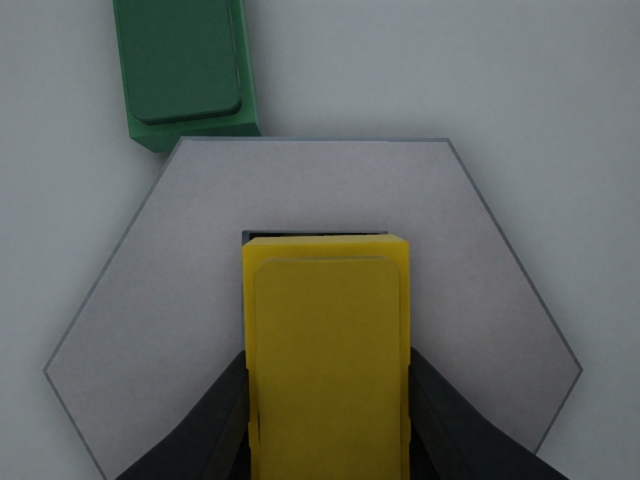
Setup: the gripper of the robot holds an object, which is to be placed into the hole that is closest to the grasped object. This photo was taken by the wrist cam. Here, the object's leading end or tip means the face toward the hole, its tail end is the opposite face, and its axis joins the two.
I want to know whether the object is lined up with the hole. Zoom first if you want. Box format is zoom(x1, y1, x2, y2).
zoom(90, 100, 470, 480)
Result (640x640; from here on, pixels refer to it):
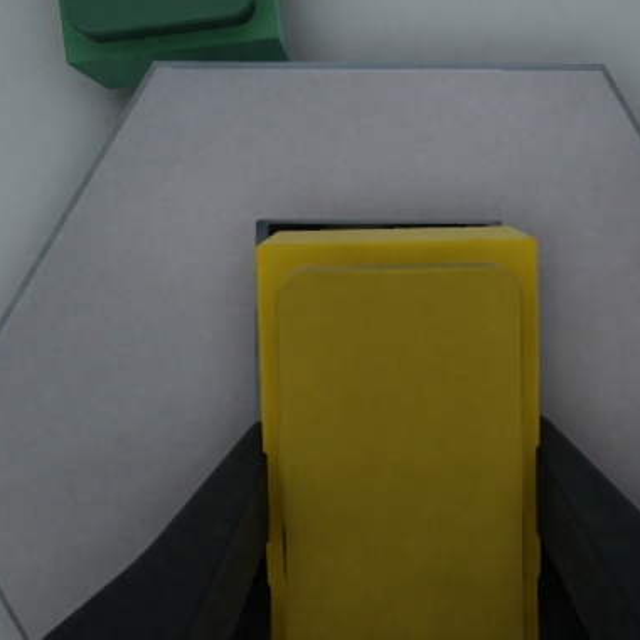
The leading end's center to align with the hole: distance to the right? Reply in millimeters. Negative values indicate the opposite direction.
-2.8
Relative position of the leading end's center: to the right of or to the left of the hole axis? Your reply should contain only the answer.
Right
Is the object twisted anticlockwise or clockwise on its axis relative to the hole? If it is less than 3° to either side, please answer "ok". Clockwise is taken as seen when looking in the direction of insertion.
ok
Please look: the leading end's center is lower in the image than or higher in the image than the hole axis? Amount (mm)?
Higher, 0.5 mm
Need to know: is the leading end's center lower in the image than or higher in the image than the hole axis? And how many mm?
Higher, 0.5 mm
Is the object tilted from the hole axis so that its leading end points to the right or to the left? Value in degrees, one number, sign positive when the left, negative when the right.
0
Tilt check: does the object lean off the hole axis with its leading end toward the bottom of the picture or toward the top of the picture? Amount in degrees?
Up, 6°
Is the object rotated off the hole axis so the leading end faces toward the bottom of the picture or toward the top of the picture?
Up
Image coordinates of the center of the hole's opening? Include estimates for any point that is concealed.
(378, 456)
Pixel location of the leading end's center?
(399, 459)
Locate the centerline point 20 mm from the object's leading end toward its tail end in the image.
(403, 520)
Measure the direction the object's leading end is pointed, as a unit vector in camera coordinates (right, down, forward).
[-0.01, -0.09, 1.00]
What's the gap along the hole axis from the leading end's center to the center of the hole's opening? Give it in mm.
Can't tell exactly when looking along the axis: probably 0 to 11 mm. A look from the side would help.
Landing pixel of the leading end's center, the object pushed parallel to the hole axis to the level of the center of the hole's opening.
(398, 452)
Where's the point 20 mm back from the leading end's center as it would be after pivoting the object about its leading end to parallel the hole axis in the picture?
(403, 501)
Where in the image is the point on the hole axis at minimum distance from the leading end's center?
(378, 463)
